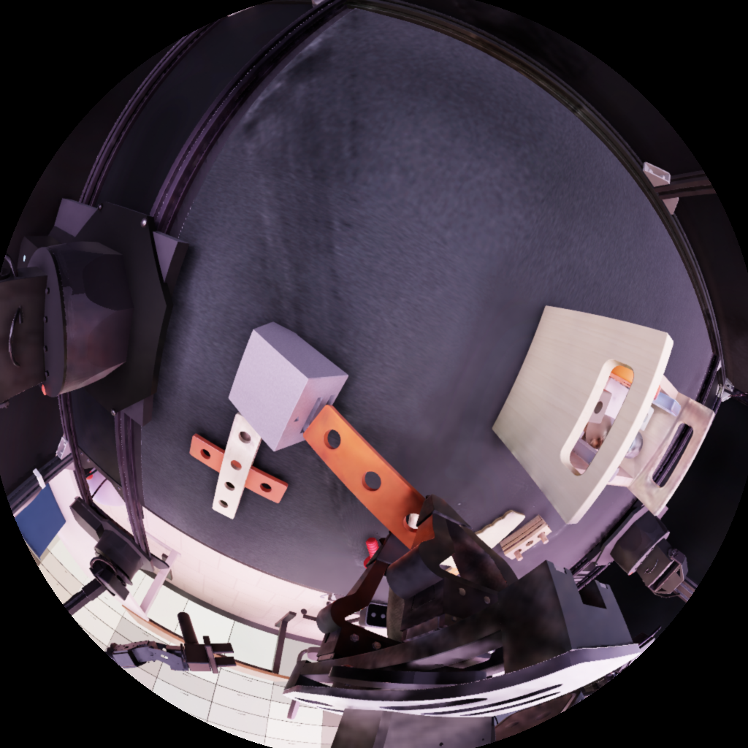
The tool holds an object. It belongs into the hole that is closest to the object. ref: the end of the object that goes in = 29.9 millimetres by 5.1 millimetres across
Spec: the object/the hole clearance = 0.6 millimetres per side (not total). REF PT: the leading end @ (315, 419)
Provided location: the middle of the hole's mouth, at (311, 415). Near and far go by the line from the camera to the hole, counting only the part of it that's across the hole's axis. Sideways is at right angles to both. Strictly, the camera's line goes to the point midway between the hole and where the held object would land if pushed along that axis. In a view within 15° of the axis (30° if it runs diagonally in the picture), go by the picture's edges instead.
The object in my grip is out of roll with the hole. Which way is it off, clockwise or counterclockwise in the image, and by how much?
Clockwise, by 9°.
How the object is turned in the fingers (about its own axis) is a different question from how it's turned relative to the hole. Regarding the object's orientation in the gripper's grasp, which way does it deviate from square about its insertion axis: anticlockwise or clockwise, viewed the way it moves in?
Clockwise
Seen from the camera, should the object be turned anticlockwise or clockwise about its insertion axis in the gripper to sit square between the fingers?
Anticlockwise
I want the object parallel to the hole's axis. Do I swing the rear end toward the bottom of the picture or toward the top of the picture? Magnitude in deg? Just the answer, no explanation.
up, 6 degrees
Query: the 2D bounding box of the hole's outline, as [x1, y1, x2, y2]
[299, 396, 323, 433]
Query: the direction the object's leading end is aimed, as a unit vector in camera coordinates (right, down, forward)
[-0.69, -0.63, 0.36]
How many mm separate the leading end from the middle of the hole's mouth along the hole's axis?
4 mm
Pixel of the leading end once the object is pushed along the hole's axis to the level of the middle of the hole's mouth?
(311, 415)
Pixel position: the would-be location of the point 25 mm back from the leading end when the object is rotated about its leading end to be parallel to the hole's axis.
(343, 444)
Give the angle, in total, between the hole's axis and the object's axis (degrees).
6 degrees
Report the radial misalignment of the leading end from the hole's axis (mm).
0 mm
